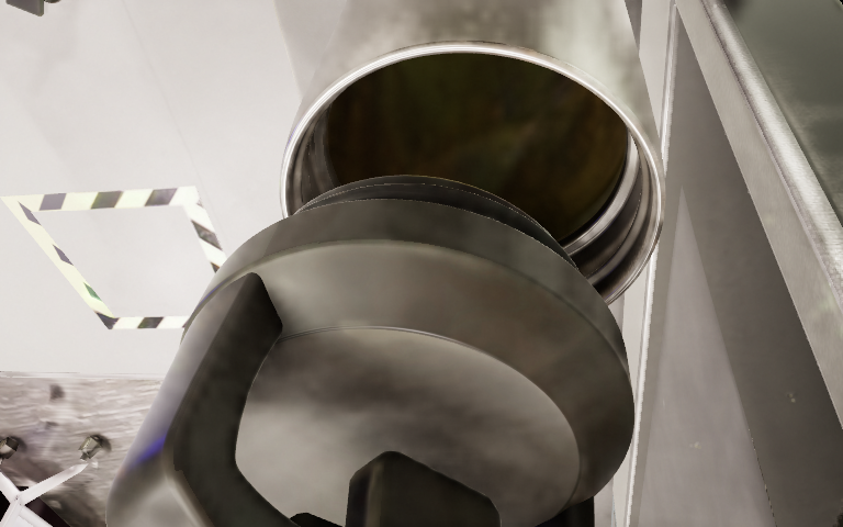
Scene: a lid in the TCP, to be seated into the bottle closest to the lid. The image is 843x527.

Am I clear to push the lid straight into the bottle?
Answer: No. Tilt the lid's back end 6° further from the camera, pivoting on its leading end. Move the lid 6.6 mm to the right and 15.0 mm nearer to the camera. Then guide it straight in.

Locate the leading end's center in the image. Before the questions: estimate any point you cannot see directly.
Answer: [421, 305]

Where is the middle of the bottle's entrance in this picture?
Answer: [465, 222]

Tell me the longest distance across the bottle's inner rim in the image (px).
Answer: 367

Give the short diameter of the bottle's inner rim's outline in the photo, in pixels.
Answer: 283

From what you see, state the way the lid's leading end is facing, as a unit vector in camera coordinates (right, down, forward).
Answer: [0.12, -0.62, 0.77]

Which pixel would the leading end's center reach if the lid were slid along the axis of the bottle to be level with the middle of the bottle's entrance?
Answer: [426, 272]

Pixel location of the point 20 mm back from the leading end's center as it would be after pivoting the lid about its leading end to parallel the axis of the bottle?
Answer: [409, 387]
